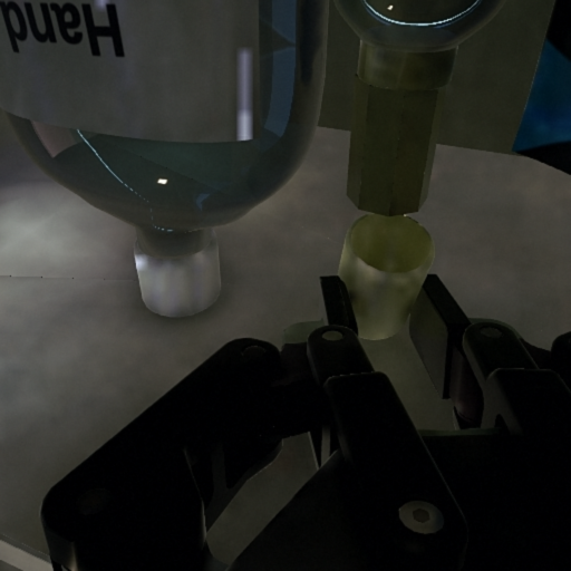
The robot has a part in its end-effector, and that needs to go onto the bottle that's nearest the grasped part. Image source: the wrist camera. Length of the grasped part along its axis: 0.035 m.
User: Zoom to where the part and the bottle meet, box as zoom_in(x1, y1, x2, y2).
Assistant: zoom_in(290, 140, 530, 380)
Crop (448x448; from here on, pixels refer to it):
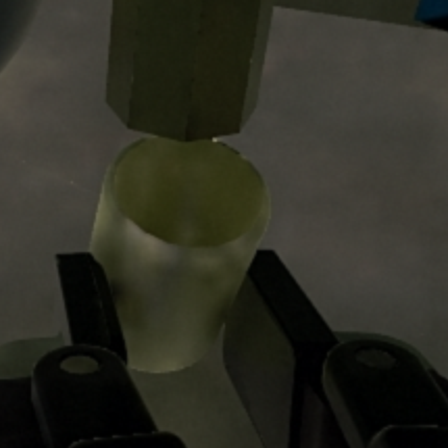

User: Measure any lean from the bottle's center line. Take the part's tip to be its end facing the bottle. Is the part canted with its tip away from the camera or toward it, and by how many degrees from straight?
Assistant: Tip toward the camera, 16°

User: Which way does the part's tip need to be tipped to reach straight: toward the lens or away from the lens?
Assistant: Away from the lens, by 16°.

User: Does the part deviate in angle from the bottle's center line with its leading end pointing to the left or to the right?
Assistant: right

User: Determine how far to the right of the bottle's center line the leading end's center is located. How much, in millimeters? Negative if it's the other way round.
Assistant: 2.7

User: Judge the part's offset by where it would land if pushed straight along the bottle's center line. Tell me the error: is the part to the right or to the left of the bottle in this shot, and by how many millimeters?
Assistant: To the right, 2.7 millimeters

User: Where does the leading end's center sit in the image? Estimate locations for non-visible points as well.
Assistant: (188, 188)

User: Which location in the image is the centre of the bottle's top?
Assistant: (180, 104)

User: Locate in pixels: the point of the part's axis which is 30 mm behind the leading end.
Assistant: (156, 302)

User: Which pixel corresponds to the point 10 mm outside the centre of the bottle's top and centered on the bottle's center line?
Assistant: (172, 165)

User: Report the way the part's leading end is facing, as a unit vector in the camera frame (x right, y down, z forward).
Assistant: [0.03, -0.59, -0.81]

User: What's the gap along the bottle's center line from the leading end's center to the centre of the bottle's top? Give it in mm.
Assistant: 13.6 mm

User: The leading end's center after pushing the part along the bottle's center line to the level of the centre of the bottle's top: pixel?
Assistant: (199, 106)

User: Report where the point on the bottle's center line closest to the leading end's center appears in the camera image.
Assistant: (170, 186)
